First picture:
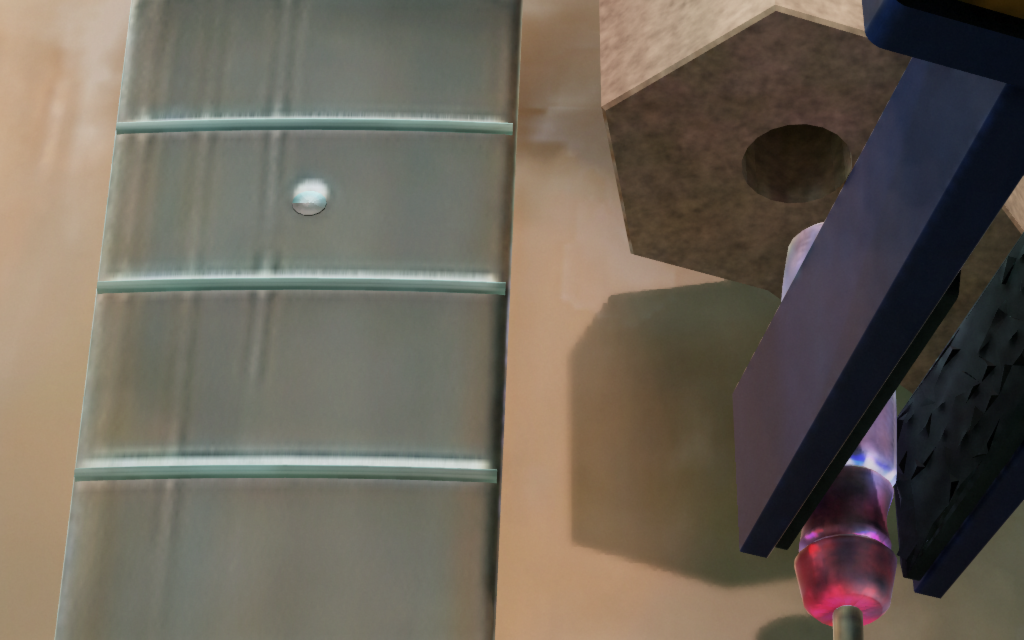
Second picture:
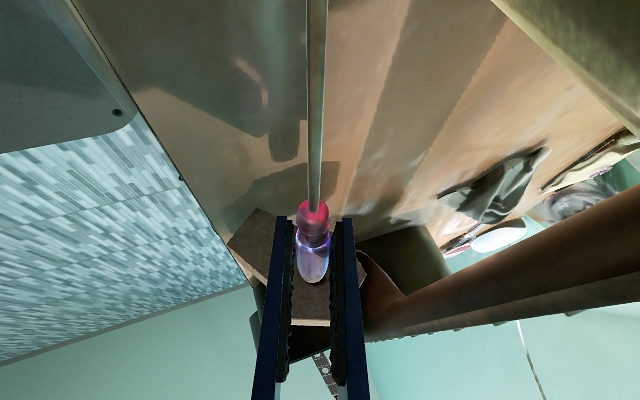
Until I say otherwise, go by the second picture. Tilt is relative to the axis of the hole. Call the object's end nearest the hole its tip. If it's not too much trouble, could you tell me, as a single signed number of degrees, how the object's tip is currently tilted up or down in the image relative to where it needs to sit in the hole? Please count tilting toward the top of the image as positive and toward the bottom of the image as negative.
-8°
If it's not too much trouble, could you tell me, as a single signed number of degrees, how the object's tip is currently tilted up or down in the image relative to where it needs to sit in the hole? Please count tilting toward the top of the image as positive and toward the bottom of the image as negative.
-8°
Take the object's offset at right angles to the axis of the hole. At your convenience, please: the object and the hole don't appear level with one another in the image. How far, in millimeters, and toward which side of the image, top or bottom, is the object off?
Toward the bottom, 4.4 mm
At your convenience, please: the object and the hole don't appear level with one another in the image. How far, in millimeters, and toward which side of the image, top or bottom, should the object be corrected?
Toward the top, 4.4 mm
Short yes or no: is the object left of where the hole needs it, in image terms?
Yes
